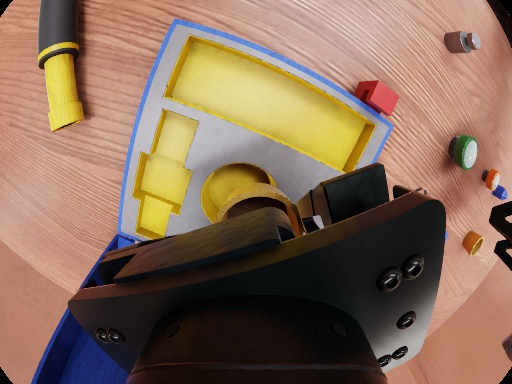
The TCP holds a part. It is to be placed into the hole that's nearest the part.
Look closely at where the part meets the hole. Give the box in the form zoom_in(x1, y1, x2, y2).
zoom_in(150, 140, 320, 310)
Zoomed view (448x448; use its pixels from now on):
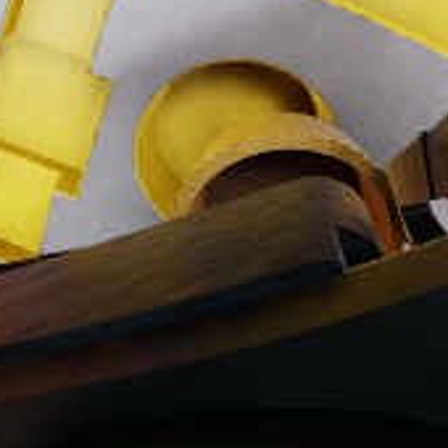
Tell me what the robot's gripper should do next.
Swing the part's back end 3° farther from the camera, pivoting on its leading end. Move the part 11.9 mm left and 9.2 mm closer to the camera. Then slide it straight in.
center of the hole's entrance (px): (237, 160)
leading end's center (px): (282, 196)
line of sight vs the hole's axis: 27°
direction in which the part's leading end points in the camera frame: [-0.04, -0.36, 0.93]
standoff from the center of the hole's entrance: 6.2 mm
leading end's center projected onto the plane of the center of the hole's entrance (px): (281, 186)
